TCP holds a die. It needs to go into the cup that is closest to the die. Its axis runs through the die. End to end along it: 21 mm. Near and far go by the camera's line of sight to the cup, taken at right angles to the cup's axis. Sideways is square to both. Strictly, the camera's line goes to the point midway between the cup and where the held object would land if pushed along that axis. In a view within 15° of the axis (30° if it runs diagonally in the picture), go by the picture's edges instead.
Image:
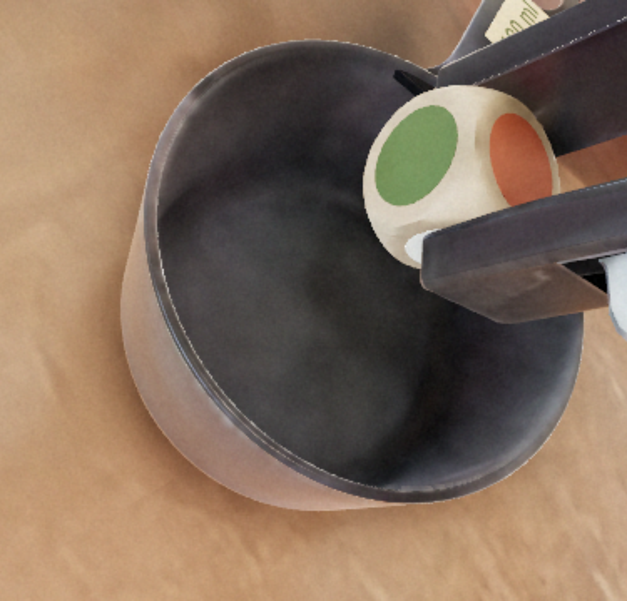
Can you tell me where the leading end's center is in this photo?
[409, 204]
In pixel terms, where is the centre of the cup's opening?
[398, 246]
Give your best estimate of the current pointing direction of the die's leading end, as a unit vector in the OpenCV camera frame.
[-0.74, 0.16, 0.65]
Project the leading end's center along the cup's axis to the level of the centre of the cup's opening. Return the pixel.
[376, 234]
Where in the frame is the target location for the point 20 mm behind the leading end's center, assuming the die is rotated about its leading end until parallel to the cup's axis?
[486, 133]
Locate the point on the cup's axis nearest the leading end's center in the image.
[431, 217]
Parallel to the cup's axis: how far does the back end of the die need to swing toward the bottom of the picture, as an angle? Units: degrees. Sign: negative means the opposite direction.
-18.3
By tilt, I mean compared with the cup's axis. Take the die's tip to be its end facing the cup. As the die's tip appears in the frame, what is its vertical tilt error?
Tip tilted up
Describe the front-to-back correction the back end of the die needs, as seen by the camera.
Leaning toward the camera
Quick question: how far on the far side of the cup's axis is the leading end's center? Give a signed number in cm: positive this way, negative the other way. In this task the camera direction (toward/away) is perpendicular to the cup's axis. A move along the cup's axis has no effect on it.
-0.17
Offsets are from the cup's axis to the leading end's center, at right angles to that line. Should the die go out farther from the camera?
Yes
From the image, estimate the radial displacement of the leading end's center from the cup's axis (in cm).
0.43 cm
